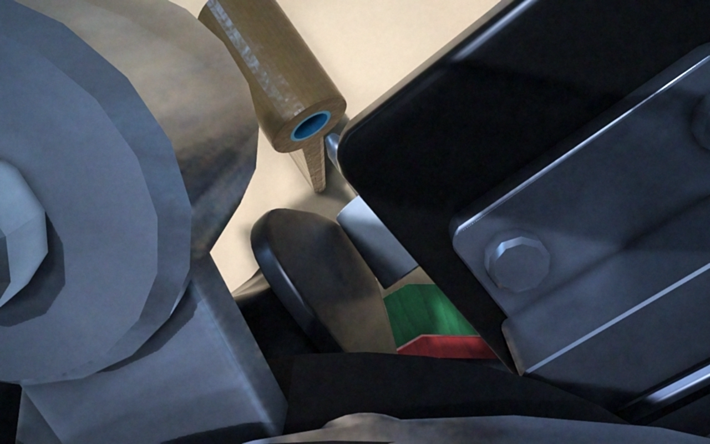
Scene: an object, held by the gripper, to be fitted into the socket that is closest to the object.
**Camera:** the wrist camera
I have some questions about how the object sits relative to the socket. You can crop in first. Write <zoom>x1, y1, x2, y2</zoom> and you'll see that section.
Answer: <zoom>260, 70, 360, 170</zoom>
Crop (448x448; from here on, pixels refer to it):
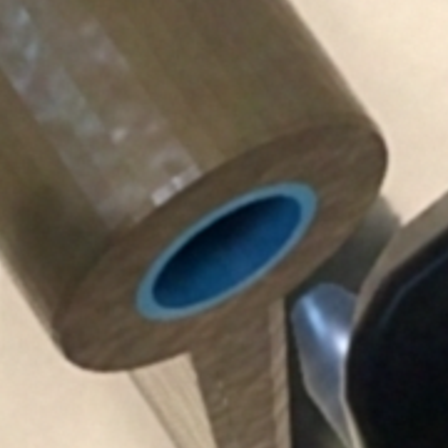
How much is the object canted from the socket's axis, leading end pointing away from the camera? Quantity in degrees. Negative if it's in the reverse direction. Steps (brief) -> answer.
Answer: If it were straight, the object would be seen about 70° from end-on
It's seen about 74° from end-on
Its back end leans 74 - 70 = 4° away from the camera, so its leading end points toward the camera
So: -4
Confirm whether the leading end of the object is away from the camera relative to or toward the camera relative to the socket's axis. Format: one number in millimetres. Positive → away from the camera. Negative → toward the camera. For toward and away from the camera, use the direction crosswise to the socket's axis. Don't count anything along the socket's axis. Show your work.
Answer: Leading end at [310, 296], socket at [227, 252]
Gap along the axis ≈ 6.2 mm
Pushed straight in, it lands at [248, 205]
Its miss has a component of 26.5 px toward the camera
Scale that way ≈ 7.08 px/mm
Offset = 26.5 / 7.08 = 3.7 mm
So: -3.7
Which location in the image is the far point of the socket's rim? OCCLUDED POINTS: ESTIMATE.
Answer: [246, 279]
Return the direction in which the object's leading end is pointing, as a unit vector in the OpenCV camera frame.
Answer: [-0.56, -0.81, 0.14]
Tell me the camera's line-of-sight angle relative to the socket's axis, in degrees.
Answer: 68°
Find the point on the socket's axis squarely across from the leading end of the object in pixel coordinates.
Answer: [287, 341]
